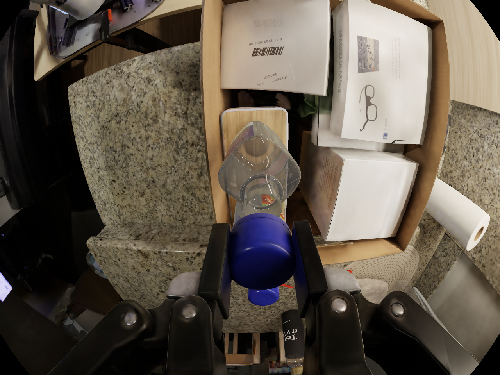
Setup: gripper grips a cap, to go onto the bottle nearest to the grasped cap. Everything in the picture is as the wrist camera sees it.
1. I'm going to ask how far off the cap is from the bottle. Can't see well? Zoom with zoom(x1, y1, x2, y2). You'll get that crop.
zoom(200, 190, 330, 320)
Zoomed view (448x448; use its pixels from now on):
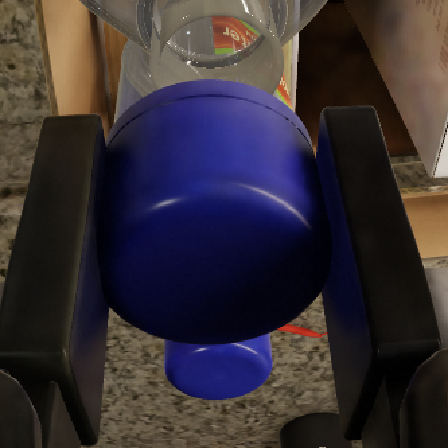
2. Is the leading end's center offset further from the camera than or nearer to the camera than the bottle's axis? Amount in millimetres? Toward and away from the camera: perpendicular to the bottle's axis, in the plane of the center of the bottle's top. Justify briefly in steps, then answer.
Leading end at (207, 168), bottle at (217, 67)
Gap along the axis ≈ 33.2 mm
Pushed straight on, it lands at (200, 51)
Its miss has a component of 17.7 px nearer to the camera
Scale that way ≈ 4.6 px/mm
Offset = 17.7 / 4.6 = 3.8 mm
Final answer: 3.8 mm nearer
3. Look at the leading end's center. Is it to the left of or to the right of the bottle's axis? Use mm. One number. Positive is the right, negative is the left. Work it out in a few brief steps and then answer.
Leading end at (207, 168), bottle at (217, 67)
Gap along the axis ≈ 33.2 mm
Pushed straight on, it lands at (200, 51)
Its miss has a component of 15.3 px to the left
Scale that way ≈ 5.39 px/mm
Offset = 15.3 / 5.39 = 2.8 mm
Final answer: -2.8
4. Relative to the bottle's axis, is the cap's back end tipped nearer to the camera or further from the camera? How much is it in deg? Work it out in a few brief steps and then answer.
If it were straight, the cap would be seen about 40° from end-on
It's seen about 39° from end-on
Its back end leans 40 - 39 = 1° nearer to the camera, so its leading end points further from the camera
Final answer: 1 deg nearer
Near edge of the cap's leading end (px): (199, 78)
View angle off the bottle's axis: 32 deg
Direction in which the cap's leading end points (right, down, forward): [0.02, -0.41, 0.91]
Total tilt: 2 deg
